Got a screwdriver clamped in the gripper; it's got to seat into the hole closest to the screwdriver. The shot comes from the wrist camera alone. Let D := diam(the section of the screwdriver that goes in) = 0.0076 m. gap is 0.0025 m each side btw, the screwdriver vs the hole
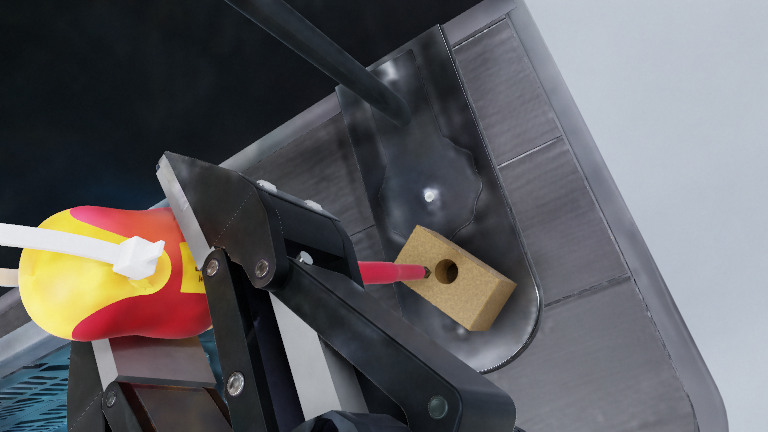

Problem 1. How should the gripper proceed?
Swing the screwdriver's tail end 5° up in the image, pivoting on its leading end. Shift the screwdriver 2 mm up in the image and 8 mm closer to the camera. Then push it straight in.
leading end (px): (430, 272)
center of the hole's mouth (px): (446, 271)
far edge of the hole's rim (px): (434, 268)
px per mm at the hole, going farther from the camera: 1.9
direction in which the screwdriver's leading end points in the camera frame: [0.44, 0.08, 0.89]
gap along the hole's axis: 0 mm
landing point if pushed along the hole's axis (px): (430, 272)
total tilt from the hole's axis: 5°
